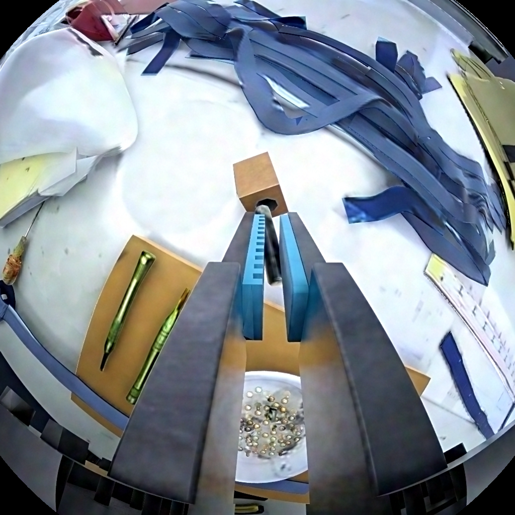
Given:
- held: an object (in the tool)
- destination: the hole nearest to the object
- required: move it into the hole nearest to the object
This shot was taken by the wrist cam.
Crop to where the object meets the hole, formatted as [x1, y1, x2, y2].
[210, 180, 310, 280]
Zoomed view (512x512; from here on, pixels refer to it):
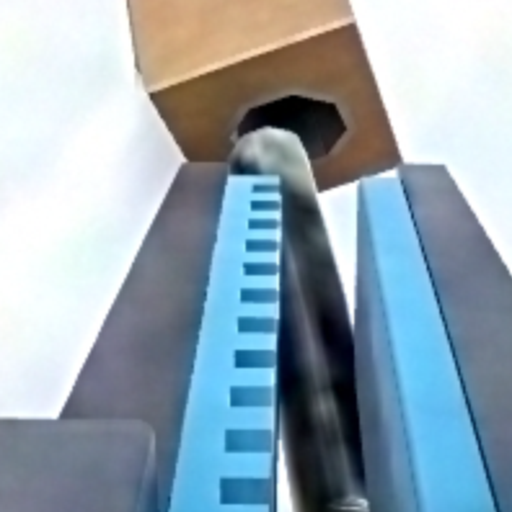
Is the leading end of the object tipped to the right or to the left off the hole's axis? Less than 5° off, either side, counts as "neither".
neither
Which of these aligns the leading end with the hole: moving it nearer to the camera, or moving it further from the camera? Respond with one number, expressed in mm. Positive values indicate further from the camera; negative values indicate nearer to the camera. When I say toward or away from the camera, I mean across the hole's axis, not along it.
2.0
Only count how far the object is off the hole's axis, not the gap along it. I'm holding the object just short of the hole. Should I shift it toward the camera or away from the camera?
I should shift it away from the camera.
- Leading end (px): (264, 147)
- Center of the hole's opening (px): (289, 133)
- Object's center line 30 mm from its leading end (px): (328, 442)
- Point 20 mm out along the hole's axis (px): (335, 309)
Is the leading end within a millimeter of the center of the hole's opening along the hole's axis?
No
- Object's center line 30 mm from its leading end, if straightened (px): (335, 440)
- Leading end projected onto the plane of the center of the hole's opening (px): (259, 125)
